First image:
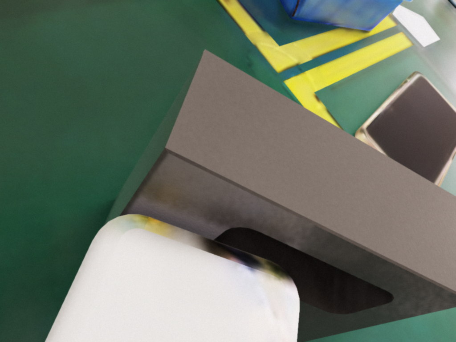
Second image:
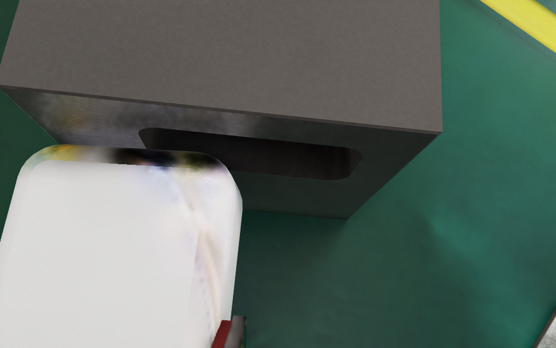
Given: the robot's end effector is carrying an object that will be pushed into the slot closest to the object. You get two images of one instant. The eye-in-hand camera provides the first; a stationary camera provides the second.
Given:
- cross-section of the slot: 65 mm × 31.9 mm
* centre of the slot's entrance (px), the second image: (251, 156)
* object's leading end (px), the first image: (200, 251)
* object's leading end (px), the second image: (142, 159)
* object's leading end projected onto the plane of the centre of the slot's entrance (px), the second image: (144, 151)
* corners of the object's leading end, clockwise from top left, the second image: (43, 139), (215, 149), (229, 176), (83, 167)
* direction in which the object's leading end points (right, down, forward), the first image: [0.20, -0.77, 0.61]
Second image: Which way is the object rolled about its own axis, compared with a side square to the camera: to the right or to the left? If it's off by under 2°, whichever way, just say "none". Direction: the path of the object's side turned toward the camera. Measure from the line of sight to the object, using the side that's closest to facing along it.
left
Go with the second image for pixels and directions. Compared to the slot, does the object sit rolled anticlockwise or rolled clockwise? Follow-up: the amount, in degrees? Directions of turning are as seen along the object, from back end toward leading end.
anticlockwise, 8°
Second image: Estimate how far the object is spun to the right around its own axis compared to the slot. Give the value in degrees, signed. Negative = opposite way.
-8
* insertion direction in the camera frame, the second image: [0.08, -0.95, 0.30]
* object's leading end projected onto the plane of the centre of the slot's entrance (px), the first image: (202, 244)
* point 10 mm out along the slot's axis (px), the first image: (293, 305)
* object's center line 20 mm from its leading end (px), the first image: (184, 311)
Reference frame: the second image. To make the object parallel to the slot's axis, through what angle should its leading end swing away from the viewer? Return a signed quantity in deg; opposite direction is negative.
0
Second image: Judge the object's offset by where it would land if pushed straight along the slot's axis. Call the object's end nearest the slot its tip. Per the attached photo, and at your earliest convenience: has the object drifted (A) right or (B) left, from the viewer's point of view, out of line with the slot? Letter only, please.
B
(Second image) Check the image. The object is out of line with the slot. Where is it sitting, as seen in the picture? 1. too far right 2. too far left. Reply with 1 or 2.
2
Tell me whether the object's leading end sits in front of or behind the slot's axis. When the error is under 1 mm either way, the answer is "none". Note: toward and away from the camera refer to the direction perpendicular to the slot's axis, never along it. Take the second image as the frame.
behind
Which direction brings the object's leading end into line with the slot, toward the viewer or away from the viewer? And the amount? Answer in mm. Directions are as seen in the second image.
toward, 9.9 mm
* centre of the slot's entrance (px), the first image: (295, 276)
